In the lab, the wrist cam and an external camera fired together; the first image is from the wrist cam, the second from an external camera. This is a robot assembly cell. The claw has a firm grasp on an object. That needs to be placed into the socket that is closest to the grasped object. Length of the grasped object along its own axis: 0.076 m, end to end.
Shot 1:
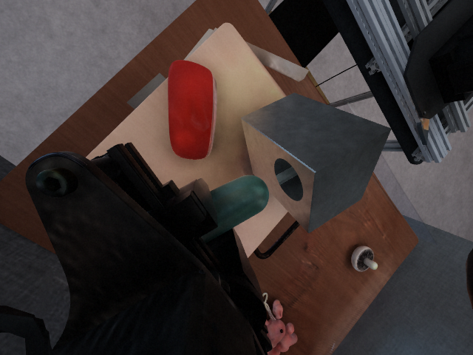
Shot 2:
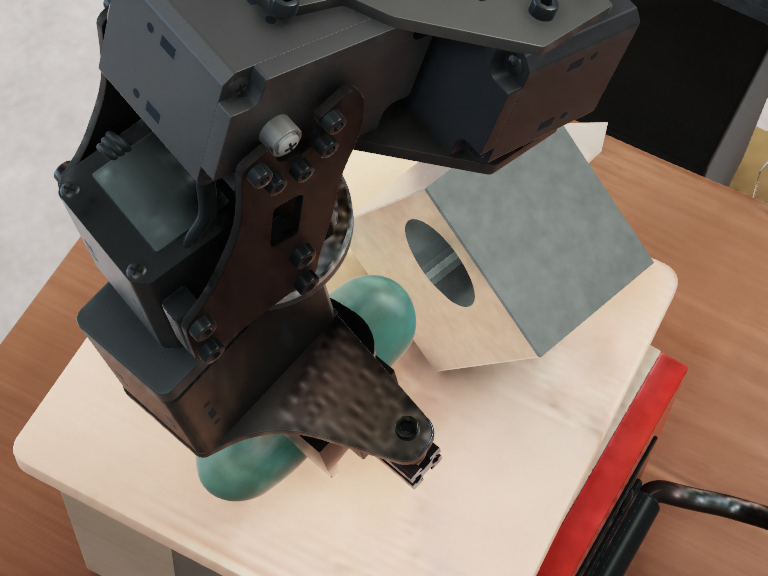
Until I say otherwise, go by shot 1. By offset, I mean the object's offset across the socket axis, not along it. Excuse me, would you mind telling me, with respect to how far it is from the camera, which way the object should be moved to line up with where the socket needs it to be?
Nearer the camera
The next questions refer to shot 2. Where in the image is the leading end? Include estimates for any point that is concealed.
(401, 287)
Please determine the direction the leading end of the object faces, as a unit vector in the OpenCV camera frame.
[0.68, -0.70, 0.20]
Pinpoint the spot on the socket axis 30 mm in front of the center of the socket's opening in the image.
(358, 326)
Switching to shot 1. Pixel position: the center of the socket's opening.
(287, 180)
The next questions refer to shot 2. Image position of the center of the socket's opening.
(439, 263)
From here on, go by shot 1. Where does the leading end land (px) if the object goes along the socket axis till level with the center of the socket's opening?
(283, 175)
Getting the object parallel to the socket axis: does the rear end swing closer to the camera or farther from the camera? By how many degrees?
13° closer
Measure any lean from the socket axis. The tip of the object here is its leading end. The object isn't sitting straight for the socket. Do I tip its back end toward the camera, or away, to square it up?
Toward
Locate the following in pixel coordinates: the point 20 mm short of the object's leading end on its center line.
(236, 201)
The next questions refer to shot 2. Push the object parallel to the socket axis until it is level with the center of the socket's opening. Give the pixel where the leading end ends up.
(432, 263)
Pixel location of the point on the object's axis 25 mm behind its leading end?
(339, 352)
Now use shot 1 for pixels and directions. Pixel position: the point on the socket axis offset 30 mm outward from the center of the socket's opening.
(242, 205)
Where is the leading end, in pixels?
(266, 185)
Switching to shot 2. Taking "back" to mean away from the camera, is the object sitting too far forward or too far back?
too far back
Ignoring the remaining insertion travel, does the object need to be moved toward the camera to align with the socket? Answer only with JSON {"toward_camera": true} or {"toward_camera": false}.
{"toward_camera": true}
